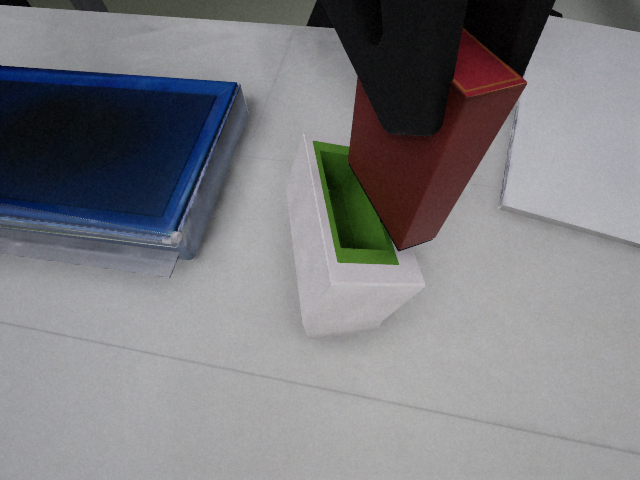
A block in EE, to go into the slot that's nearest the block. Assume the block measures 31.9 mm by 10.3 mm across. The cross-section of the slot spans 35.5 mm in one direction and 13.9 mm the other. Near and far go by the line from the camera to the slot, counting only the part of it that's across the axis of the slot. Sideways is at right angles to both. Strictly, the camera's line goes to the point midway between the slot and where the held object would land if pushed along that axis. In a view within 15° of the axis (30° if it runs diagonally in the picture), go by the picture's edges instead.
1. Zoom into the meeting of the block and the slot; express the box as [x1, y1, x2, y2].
[270, 140, 480, 350]
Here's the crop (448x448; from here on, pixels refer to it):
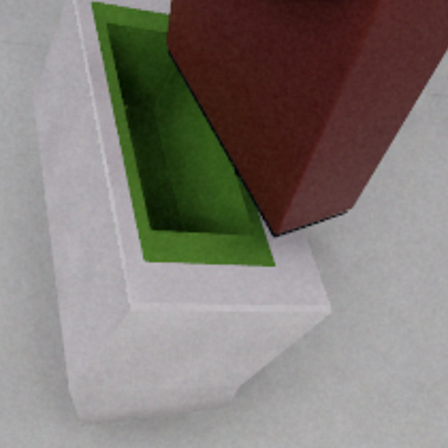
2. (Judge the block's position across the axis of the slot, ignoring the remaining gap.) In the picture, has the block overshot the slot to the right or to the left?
It has overshot to the right.
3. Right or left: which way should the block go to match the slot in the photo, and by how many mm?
Left, 8.7 mm
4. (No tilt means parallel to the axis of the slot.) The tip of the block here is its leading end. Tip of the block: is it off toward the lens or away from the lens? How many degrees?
Away from the lens, 13.1°
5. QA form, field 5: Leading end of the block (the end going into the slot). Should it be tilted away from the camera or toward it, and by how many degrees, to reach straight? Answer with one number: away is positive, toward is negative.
-13.1°
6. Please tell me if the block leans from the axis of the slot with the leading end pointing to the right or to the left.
right
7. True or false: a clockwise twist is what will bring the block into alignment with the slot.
True
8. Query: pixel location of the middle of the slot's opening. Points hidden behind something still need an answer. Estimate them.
[174, 120]
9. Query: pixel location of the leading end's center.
[250, 127]
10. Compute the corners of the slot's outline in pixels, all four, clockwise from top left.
[105, 22], [192, 36], [254, 235], [150, 230]
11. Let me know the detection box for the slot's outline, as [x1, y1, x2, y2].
[105, 22, 254, 235]
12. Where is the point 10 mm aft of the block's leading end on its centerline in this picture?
[266, 73]
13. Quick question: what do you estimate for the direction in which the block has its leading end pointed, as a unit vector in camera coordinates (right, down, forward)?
[-0.01, 0.52, 0.86]
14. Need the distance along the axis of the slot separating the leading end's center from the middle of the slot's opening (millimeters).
4.7 mm
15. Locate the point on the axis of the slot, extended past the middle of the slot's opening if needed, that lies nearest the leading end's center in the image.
[188, 96]
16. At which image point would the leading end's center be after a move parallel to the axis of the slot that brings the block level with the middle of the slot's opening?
[233, 150]
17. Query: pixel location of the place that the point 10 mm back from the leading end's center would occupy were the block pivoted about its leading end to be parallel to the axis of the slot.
[290, 71]
